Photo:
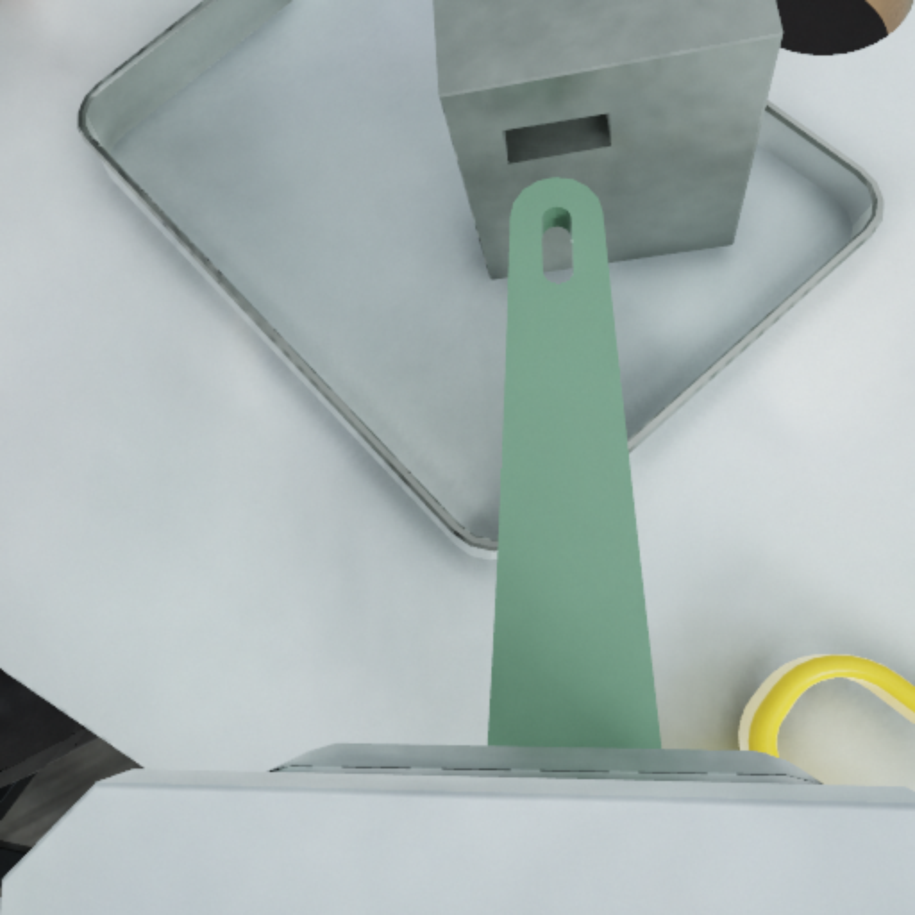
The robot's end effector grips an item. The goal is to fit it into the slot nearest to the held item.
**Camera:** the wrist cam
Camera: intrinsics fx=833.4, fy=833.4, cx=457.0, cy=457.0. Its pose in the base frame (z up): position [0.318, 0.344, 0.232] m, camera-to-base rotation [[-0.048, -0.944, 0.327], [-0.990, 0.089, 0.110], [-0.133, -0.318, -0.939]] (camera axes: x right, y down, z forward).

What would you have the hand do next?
Tilt the item's tail end 3.7° to the right, pivoting on its leading end. Turn it 4.5° anticlockwise, as seen from its tail end. Move the item 1.9 mm to the right and 1.7 mm away from the viewer. Then guide it straight in.
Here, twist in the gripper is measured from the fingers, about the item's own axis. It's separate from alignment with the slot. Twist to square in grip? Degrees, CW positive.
-3.3°
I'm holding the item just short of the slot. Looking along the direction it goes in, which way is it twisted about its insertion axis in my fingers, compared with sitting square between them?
Clockwise
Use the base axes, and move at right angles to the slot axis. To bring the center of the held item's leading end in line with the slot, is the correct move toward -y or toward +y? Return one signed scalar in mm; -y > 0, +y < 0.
2.0
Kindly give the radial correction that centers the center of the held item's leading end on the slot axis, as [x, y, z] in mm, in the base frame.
[0.0, -2.0, -1.6]
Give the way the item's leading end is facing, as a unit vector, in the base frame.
[1.00, -0.06, -0.01]
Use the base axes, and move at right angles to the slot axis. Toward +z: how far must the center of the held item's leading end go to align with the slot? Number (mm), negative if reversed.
-1.6
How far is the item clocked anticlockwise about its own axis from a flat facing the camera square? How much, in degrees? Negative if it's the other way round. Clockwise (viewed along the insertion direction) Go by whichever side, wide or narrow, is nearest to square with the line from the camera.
-1.6
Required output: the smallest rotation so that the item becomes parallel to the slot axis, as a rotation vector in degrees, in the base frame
[0, -1, 4]
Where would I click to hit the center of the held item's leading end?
(555, 188)
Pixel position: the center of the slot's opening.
(557, 139)
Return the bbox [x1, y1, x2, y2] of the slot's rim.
[501, 112, 611, 164]
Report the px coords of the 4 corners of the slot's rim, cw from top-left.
(501, 130), (610, 112), (611, 147), (508, 164)
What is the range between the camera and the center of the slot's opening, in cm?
21.8 cm
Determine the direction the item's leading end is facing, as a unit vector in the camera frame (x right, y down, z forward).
[0.01, -0.94, 0.33]
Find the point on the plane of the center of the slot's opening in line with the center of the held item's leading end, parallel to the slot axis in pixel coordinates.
(549, 135)
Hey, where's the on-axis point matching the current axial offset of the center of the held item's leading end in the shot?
(563, 191)
